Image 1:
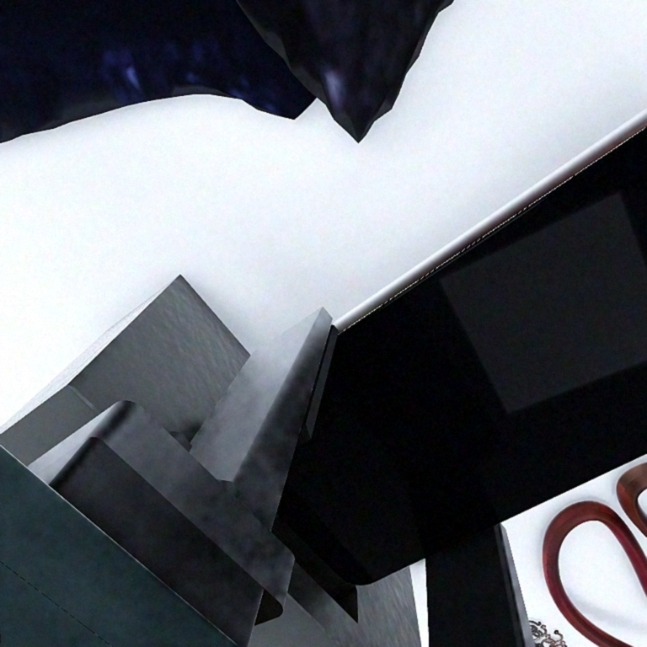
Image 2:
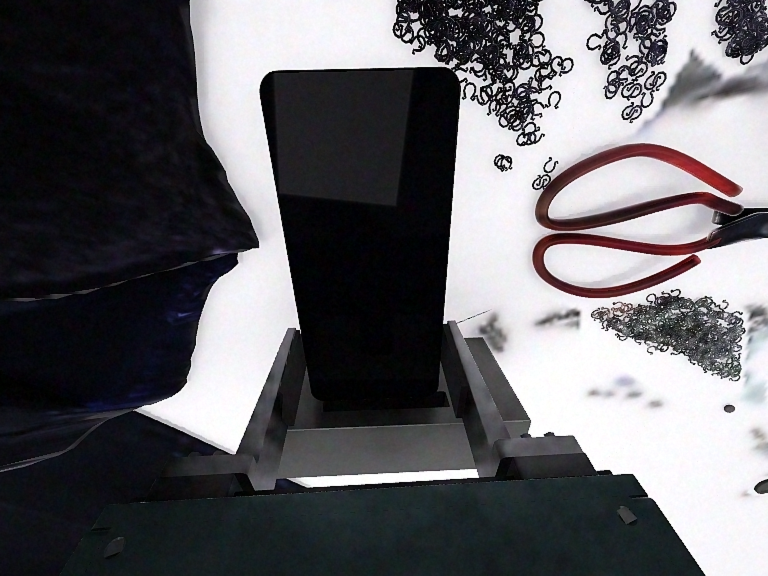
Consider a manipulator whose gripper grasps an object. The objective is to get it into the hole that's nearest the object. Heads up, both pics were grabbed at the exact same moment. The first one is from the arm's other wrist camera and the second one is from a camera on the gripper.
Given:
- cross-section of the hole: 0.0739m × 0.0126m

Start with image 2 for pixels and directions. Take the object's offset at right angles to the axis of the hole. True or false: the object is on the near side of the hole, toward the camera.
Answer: False

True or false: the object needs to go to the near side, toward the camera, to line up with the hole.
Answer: True

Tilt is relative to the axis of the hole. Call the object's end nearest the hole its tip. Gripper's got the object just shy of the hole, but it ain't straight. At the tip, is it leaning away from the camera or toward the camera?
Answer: Away

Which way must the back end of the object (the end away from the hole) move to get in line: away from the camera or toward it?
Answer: Away from the camera

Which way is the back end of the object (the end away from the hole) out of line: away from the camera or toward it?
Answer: Toward it

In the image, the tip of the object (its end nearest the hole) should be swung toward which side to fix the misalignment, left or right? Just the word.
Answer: left

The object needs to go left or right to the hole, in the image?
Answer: Right
